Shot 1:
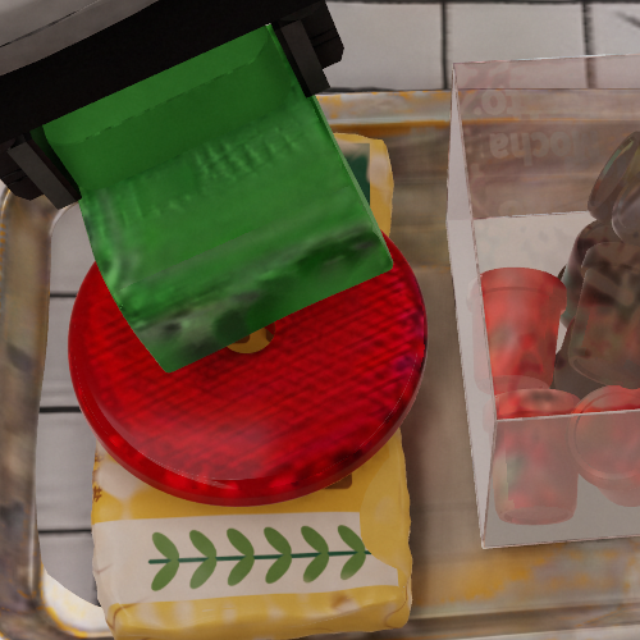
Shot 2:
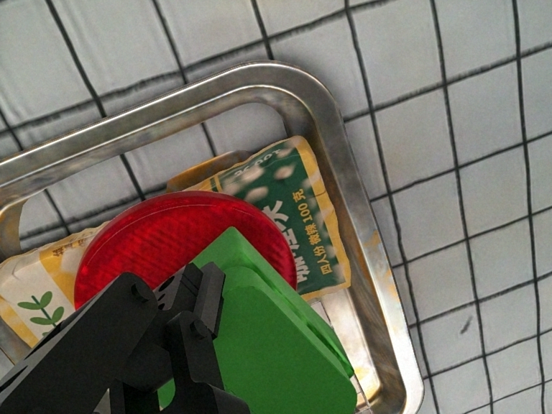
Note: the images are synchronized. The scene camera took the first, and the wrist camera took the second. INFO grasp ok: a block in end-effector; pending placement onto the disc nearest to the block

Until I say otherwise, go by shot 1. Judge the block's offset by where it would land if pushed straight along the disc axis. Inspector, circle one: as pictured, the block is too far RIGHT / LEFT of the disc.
Right
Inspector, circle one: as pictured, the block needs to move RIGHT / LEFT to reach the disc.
Left
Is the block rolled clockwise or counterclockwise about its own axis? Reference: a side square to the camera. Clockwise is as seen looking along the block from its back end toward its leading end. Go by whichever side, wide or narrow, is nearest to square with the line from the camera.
clockwise
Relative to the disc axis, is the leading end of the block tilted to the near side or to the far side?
near side
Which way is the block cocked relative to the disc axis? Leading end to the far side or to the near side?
near side
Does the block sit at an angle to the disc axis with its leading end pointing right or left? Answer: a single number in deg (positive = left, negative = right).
-14.4
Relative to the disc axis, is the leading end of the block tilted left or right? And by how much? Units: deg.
14.4° right
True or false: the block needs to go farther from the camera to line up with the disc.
False
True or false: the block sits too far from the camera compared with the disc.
True
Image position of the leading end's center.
(246,233)
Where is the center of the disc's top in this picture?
(245,328)
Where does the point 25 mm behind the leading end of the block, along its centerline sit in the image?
(213,177)
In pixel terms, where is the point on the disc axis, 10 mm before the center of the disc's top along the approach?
(242,310)
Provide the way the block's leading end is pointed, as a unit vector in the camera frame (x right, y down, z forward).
[0.21, 0.52, 0.83]
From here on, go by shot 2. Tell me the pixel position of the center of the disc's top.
(189,299)
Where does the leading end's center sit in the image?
(227,331)
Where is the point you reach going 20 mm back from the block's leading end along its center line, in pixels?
(231,354)
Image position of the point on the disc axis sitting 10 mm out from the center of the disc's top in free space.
(191,313)
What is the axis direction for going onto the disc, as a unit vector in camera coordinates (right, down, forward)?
[-0.21, -0.45, 0.87]
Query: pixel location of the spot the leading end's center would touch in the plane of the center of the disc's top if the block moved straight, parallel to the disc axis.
(218,291)
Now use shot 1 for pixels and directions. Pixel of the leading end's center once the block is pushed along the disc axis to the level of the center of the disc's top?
(253,287)
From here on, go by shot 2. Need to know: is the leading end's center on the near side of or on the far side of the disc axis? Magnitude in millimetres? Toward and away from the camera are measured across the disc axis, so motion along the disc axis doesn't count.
1 mm to the near side
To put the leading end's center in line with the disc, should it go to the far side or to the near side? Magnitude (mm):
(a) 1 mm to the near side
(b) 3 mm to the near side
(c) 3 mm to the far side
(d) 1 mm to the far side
d
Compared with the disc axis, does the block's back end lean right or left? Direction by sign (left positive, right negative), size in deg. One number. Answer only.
0.9
